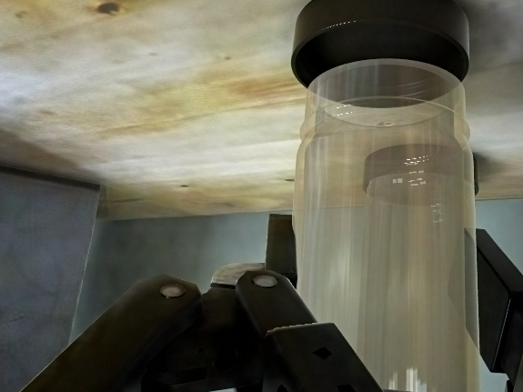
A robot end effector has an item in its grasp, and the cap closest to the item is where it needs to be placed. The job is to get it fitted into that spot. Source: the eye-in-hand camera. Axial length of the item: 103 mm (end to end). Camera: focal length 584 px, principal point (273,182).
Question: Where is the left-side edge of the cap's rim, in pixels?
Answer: (294,68)
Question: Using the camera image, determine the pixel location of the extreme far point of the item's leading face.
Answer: (381,129)
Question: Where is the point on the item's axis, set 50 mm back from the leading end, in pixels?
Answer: (380,271)
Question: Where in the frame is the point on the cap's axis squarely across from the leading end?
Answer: (376,89)
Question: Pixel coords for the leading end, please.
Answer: (383,98)
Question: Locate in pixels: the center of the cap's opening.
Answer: (377,70)
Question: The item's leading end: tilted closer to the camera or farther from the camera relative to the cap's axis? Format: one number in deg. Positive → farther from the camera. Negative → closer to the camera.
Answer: 0
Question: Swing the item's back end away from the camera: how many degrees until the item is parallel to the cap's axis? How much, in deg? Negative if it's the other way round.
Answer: 0
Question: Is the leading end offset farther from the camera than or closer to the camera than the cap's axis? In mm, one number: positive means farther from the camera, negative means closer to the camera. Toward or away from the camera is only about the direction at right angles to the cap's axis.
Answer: 5.2
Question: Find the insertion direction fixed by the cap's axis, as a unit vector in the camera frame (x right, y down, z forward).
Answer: [0.10, -0.95, 0.31]
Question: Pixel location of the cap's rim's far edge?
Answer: (375,106)
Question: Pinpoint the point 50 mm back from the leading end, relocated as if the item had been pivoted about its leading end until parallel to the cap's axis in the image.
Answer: (375,270)
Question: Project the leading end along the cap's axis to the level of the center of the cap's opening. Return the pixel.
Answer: (384,79)
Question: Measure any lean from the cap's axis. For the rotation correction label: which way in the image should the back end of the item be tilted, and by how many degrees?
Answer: Left, 2°
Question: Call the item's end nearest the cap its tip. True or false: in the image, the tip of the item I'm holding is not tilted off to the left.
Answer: False
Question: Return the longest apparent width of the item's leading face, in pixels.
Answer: 159 px
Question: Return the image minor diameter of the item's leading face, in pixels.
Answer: 71 px
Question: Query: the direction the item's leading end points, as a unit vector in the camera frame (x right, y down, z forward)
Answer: [0.07, -0.95, 0.31]
